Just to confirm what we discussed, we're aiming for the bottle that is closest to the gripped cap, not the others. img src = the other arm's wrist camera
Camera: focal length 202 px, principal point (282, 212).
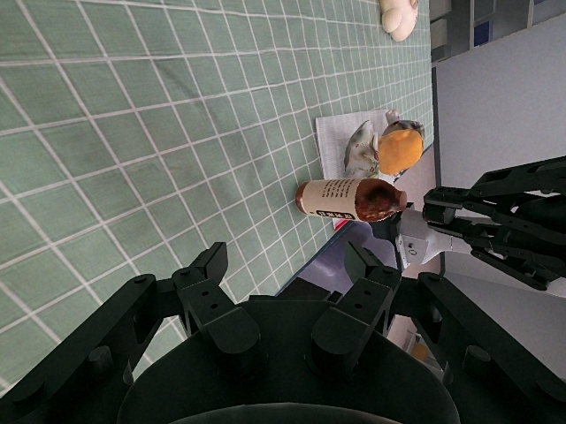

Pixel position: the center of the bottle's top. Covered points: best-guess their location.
(403, 201)

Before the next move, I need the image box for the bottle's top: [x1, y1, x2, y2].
[399, 190, 407, 211]

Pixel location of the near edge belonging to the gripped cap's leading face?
(422, 208)

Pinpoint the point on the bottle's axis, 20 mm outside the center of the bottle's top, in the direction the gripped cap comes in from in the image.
(421, 201)

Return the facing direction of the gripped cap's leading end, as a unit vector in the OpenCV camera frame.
[-0.48, -0.21, 0.85]

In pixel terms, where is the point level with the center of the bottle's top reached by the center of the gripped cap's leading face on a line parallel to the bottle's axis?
(405, 207)

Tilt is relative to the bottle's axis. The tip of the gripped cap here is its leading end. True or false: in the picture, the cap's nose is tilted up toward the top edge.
True

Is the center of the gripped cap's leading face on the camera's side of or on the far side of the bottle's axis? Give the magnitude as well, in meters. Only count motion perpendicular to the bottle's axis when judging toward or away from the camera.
Unclear from this view: probably between 0.0030 m to the far side and 0.0180 m to the far side. I'd look again from closer, or from another side.

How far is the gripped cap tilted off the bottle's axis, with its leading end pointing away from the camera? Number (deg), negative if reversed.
11

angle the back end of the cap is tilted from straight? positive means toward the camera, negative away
+11°
